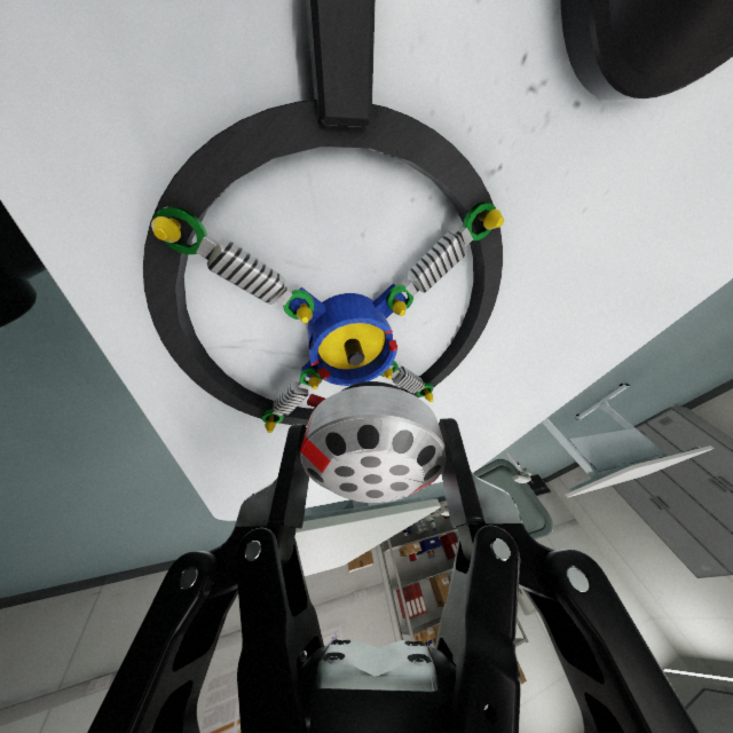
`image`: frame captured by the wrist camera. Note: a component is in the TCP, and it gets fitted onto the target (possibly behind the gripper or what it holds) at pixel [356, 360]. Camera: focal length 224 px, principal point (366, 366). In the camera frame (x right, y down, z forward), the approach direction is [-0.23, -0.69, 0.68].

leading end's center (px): (372, 414)
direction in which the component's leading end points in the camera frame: [0.02, -0.58, 0.81]
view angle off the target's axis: 44°
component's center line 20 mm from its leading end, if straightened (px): (383, 449)
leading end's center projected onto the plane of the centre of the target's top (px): (356, 359)
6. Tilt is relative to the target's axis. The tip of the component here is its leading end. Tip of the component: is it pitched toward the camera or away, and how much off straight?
Away, 12°
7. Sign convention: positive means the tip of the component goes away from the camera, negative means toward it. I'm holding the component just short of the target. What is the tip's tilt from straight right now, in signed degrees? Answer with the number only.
12
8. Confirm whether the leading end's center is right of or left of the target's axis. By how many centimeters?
0.00 cm
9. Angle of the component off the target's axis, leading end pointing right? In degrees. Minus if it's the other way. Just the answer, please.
+12
